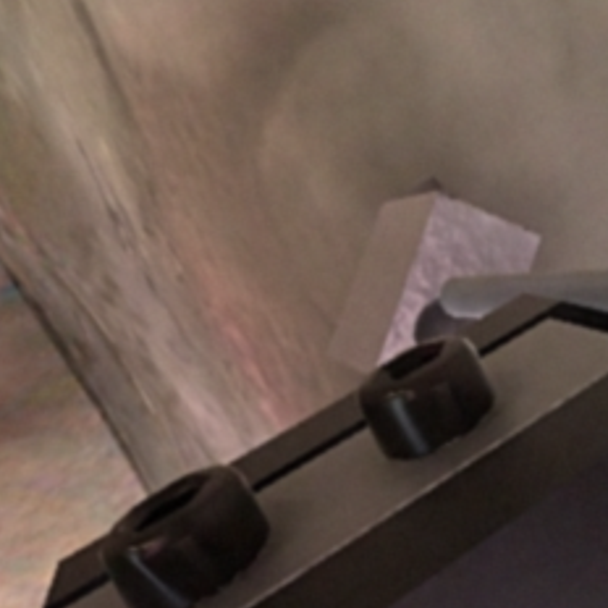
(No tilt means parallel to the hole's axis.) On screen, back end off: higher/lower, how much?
Higher, 3.7°
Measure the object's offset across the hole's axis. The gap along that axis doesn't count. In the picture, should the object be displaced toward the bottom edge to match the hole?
Yes
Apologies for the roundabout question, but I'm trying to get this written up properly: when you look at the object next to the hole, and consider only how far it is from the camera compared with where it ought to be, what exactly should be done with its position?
Move it farther from the camera
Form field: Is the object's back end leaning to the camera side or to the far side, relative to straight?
The back end leans 6.1° to the far side.
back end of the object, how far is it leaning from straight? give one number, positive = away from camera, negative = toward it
+6.1°
